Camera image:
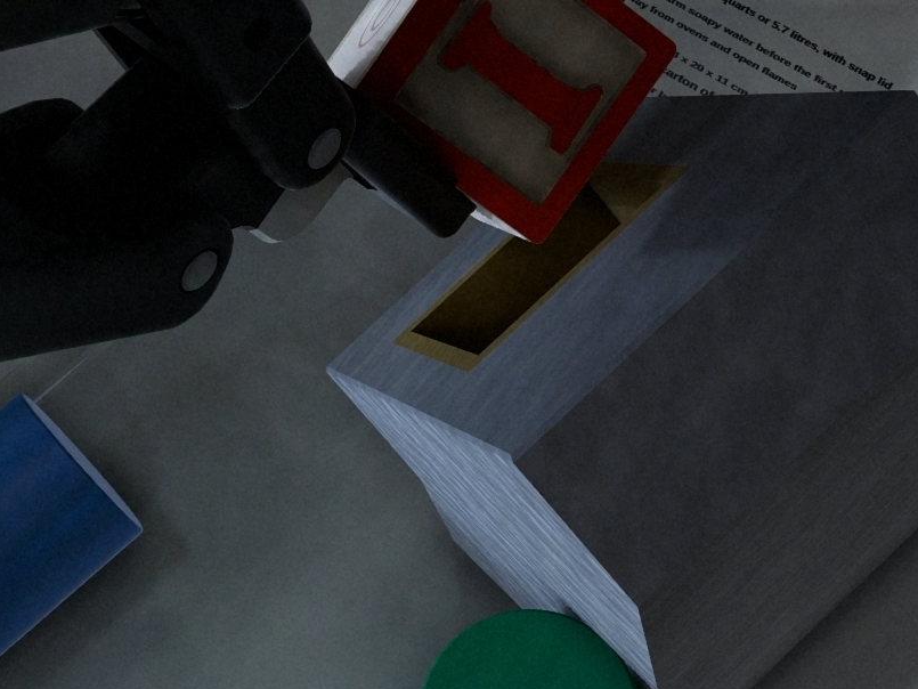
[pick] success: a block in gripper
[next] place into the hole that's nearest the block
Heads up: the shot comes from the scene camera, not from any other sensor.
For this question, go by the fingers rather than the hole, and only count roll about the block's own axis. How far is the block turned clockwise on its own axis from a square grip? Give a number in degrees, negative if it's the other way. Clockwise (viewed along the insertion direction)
-1
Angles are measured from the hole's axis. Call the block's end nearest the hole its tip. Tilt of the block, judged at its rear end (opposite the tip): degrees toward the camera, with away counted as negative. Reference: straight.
2°
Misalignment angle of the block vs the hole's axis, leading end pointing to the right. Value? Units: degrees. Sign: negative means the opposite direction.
14
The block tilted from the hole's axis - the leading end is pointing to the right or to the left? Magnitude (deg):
right, 14°
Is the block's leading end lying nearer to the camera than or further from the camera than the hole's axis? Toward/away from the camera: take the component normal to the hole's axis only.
further
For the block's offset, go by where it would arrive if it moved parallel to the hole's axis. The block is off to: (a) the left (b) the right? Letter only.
b
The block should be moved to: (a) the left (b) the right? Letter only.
a
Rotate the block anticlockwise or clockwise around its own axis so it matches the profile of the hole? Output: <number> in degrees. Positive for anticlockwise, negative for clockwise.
4
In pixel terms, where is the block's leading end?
(576, 140)
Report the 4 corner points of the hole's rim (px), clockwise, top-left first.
(410, 331), (581, 174), (667, 180), (478, 355)
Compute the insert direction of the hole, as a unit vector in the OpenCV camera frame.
[0.64, 0.73, 0.26]
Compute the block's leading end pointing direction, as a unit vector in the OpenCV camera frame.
[0.79, 0.55, 0.26]
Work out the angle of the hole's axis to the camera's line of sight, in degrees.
76°
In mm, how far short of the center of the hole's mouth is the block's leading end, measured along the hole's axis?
7.3 mm
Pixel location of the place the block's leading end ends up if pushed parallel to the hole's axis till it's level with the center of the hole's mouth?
(612, 183)
